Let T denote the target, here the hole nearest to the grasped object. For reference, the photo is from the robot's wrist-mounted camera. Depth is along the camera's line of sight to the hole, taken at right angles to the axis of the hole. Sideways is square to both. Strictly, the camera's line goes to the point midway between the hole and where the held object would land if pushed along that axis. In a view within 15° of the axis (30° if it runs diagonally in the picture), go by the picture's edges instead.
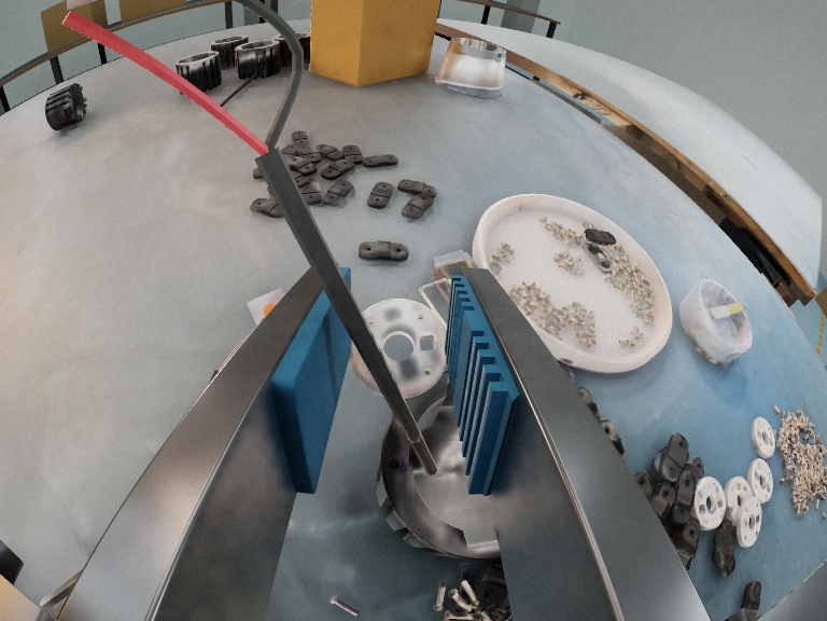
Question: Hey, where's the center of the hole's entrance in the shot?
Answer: (486, 457)
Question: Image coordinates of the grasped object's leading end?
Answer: (398, 348)
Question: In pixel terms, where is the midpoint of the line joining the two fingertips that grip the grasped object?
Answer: (399, 310)
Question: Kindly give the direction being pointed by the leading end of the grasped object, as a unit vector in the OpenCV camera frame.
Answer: [-0.04, 0.37, 0.93]
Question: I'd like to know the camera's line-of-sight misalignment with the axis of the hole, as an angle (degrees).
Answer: 23
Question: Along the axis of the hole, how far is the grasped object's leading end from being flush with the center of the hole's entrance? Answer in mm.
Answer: 5 mm
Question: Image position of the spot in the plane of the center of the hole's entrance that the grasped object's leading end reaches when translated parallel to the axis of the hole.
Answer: (396, 357)
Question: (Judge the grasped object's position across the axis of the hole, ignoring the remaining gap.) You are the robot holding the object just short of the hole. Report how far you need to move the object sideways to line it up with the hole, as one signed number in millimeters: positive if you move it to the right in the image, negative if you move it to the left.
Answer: +32 mm
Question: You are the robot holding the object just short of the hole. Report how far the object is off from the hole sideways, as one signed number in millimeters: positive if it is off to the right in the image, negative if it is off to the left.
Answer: -32 mm
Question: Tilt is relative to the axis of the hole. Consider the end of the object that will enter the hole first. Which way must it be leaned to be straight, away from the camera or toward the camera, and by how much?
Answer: Toward the camera, 15°
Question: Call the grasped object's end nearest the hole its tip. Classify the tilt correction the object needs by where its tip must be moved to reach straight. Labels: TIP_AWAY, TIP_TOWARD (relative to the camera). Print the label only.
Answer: TIP_TOWARD
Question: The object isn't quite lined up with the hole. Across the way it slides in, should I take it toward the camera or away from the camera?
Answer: toward
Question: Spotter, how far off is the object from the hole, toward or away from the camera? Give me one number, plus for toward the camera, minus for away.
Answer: -13 mm
